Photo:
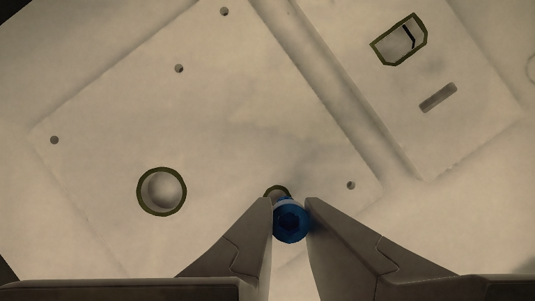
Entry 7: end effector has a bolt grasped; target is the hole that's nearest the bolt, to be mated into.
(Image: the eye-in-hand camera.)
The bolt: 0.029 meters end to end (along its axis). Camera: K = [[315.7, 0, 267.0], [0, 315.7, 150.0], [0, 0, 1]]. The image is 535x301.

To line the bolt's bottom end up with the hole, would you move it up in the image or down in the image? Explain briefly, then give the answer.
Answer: Leading end at [285, 205], hole at [277, 199]
Gap along the axis ≈ 7.4 mm
Pushed straight in, it lands at [285, 202]
Its miss has a component of 2.2 px down in the image
Scale that way ≈ 2.34 px/mm
Offset = 2.2 / 2.34 = 0.9 mm
Answer: Up
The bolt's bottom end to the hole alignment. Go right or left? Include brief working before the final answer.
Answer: Leading end at [285, 205], hole at [277, 199]
Gap along the axis ≈ 7.4 mm
Pushed straight in, it lands at [285, 202]
Its miss has a component of 8.2 px right
Scale that way ≈ 2.36 px/mm
Offset = 8.2 / 2.36 = 3.5 mm
Answer: Left
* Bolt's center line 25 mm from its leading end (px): [289, 221]
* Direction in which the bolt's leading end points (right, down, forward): [0.02, -0.02, 1.00]
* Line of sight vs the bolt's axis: 12°
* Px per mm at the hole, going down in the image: 2.3
